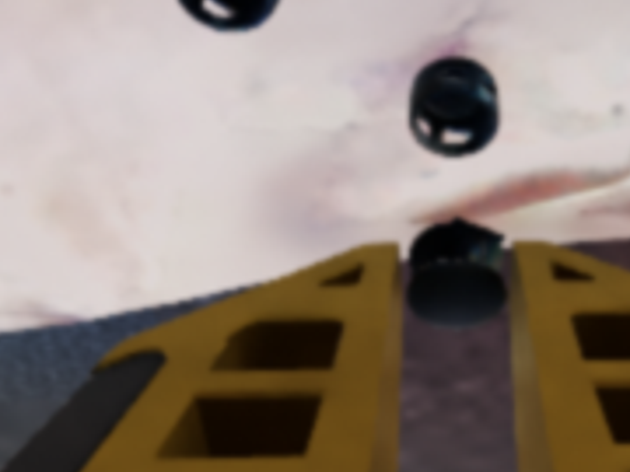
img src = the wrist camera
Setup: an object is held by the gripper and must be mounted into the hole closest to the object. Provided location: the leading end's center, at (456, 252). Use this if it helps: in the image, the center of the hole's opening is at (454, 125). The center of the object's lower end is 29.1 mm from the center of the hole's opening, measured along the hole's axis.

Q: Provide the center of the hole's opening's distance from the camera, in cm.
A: 12.0 cm
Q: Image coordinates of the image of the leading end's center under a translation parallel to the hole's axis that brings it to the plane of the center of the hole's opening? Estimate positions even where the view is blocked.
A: (455, 117)
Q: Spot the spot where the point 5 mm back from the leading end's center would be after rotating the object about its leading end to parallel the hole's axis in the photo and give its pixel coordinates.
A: (456, 283)
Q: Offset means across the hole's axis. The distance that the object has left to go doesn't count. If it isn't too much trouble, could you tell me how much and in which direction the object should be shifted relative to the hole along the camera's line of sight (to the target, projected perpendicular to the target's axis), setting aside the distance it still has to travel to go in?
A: 2 mm away from the camera
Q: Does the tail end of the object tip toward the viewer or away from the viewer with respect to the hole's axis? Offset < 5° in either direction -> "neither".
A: neither
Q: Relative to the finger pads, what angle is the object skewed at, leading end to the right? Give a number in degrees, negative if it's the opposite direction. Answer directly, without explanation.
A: 0
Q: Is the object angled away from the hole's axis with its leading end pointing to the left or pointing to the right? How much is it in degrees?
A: 0°
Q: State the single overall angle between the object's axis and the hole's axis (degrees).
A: 1°
